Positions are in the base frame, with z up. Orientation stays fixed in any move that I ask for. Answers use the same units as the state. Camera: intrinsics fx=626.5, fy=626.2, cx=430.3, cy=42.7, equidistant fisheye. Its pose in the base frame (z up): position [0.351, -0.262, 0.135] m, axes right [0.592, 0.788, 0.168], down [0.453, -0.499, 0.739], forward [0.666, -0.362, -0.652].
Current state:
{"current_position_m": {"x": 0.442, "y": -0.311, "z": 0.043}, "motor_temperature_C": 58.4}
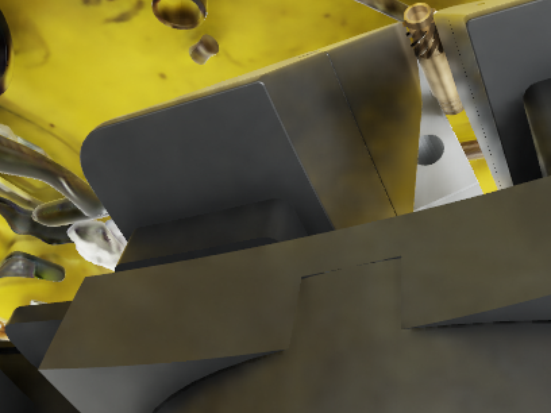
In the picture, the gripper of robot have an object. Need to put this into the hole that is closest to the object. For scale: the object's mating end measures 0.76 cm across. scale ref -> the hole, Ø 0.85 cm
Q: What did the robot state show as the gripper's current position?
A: {"x": 0.442, "y": -0.311, "z": 0.043}
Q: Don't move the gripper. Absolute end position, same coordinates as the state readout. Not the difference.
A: {"x": 0.442, "y": -0.311, "z": 0.043}
